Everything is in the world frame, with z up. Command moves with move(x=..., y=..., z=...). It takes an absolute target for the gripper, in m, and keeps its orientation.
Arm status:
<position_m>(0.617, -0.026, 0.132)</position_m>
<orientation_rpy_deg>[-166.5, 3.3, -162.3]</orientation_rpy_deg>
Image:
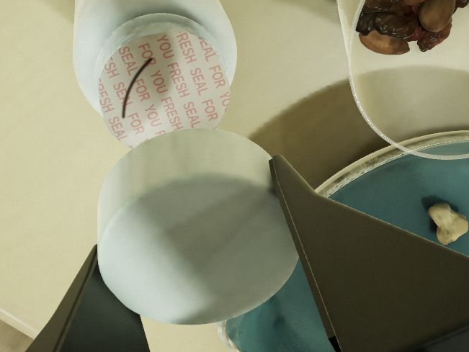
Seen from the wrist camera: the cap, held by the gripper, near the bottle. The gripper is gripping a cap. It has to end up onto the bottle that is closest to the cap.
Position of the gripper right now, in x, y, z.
(0.617, -0.026, 0.132)

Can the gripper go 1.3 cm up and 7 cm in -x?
move(x=0.547, y=-0.026, z=0.145)

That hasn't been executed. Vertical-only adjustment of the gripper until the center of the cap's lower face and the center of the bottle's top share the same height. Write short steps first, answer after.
Now at (0.617, -0.026, 0.132)
Move by (0.000, 0.000, -0.040)
x: 0.617 + 0.000 = 0.617
y: -0.026 + 0.000 = -0.026
z: 0.132 - 0.040 = 0.092
Answer: move(x=0.617, y=-0.026, z=0.092)
